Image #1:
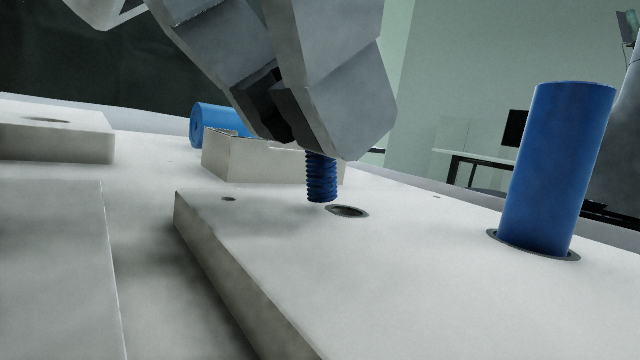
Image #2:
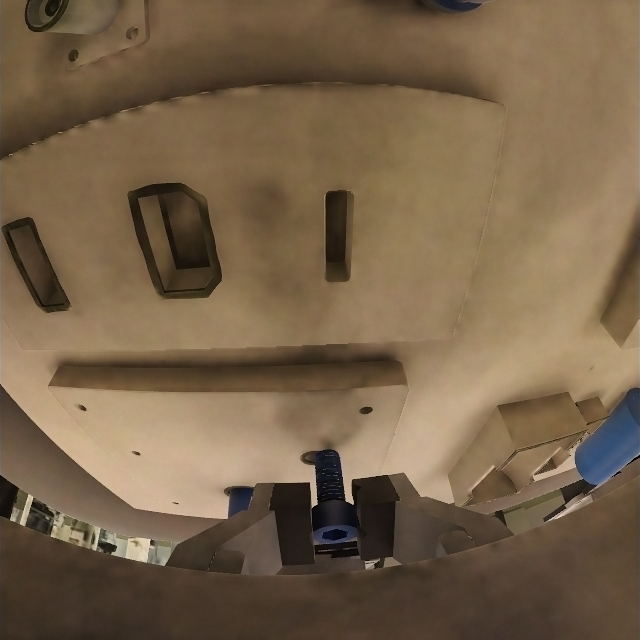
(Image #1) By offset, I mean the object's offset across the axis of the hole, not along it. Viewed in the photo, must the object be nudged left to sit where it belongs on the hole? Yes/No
No
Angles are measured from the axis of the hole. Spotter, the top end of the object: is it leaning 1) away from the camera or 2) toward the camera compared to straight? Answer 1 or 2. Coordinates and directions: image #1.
2
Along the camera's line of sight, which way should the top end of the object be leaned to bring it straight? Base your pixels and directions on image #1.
Away from the camera
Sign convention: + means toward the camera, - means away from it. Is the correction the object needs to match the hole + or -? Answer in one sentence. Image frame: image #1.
The correction is -.
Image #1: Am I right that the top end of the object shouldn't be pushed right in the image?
No
